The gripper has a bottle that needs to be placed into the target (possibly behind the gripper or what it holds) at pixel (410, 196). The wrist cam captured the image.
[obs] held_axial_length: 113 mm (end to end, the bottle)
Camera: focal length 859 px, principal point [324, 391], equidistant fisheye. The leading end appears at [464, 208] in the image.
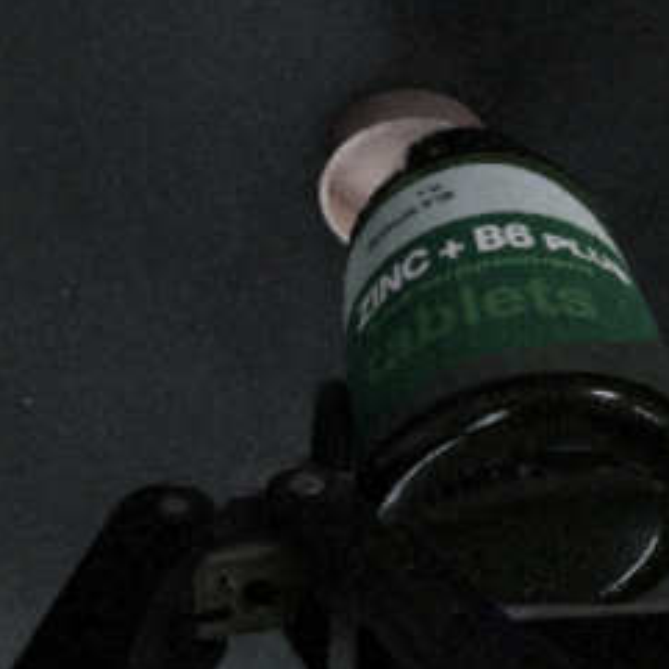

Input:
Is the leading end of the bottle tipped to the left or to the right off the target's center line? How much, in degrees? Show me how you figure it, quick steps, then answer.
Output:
Leading end at [464, 208]
50 mm back along its center line: [490, 317]
If it were straight, that would be at [482, 345]
The difference has a component of 9.8 px to the right
At about 4.5 px/mm, that's 9.8 / 4.5 = 2.2 mm
Its rear end leans asin(2.2 / 50) = 3° that way, so its leading end points to the left
So: Left, 3°

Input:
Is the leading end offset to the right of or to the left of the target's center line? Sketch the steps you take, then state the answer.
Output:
Leading end at [464, 208], target at [410, 196]
Gap along the axis ≈ 21.4 mm
Pushed straight in, it lands at [457, 163]
Its miss has a component of 50.4 px to the right
Scale that way ≈ 3.46 px/mm
Offset = 50.4 / 3.46 = 14.6 mm
So: Right

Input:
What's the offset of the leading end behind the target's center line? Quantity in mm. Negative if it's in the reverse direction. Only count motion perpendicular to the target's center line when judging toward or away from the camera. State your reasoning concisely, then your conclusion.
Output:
Leading end at [464, 208], target at [410, 196]
Gap along the axis ≈ 21.4 mm
Pushed straight in, it lands at [457, 163]
Its miss has a component of 28.6 px toward the viewer
Scale that way ≈ 2.79 px/mm
Offset = 28.6 / 2.79 = 10.3 mm
So: -10.3

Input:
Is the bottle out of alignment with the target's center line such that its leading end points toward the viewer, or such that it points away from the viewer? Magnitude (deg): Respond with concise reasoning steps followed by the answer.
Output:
If it were straight, the bottle would be seen about 38° from end-on
It's seen about 29° from end-on
Its rear end leans 38 - 29 = 9° toward the viewer, so its leading end points away from the viewer
So: Away, 9°
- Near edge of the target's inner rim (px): [401, 125]
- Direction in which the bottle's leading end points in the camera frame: [0.02, -0.65, 0.76]
